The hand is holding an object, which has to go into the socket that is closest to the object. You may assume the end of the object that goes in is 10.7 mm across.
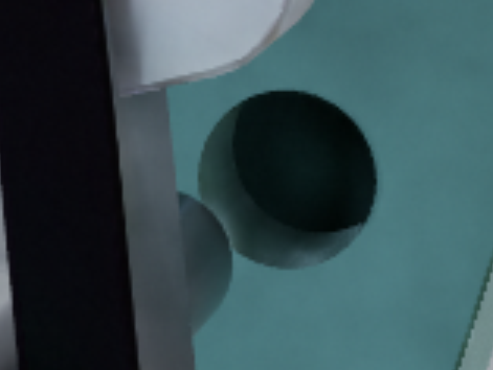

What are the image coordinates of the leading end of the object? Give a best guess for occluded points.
(162, 257)
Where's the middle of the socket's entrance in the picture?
(287, 179)
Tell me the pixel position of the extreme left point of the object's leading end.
(88, 256)
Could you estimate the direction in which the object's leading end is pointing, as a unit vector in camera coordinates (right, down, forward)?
[0.12, -0.13, 0.98]
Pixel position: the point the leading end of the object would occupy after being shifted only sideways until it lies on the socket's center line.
(219, 249)
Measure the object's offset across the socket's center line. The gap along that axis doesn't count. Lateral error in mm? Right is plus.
-4.1 mm
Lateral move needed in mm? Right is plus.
4.1 mm
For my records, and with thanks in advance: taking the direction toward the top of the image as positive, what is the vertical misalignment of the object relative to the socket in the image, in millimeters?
-0.7 mm
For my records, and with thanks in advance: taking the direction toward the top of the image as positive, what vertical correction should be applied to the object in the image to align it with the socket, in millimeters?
+0.7 mm
